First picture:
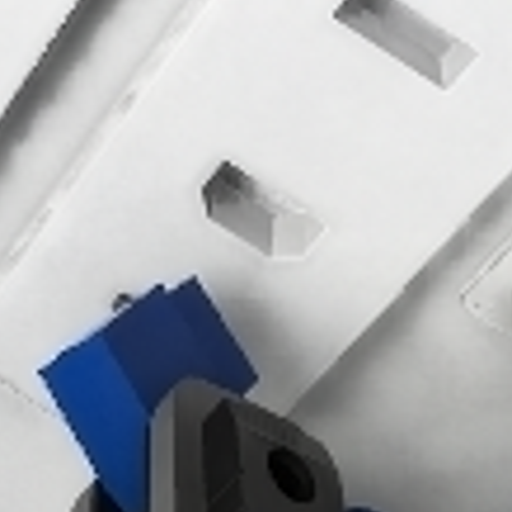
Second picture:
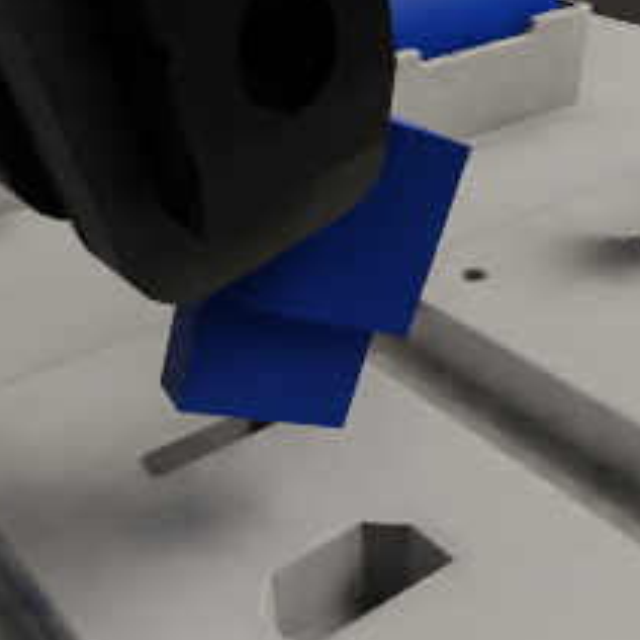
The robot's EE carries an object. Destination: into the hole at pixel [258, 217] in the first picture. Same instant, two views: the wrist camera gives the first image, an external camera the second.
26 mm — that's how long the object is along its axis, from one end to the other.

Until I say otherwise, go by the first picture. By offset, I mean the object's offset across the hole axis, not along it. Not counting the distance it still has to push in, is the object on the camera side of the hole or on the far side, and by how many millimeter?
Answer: On the far side, 12 mm.

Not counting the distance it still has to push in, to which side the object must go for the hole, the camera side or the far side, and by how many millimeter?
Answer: To the camera side, 12 mm.

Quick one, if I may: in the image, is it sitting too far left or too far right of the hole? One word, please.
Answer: left

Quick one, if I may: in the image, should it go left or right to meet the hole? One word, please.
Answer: right

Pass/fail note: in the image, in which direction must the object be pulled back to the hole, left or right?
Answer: Right

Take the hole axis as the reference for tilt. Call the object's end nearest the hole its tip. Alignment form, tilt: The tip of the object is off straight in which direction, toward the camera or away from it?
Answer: The tip is off straight by 11° away from the camera.

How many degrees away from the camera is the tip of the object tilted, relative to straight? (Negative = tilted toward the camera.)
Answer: 11°

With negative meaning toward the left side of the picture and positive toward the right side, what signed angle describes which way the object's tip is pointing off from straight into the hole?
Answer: +21°

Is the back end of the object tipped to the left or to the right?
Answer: left

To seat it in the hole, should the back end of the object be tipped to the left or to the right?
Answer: right
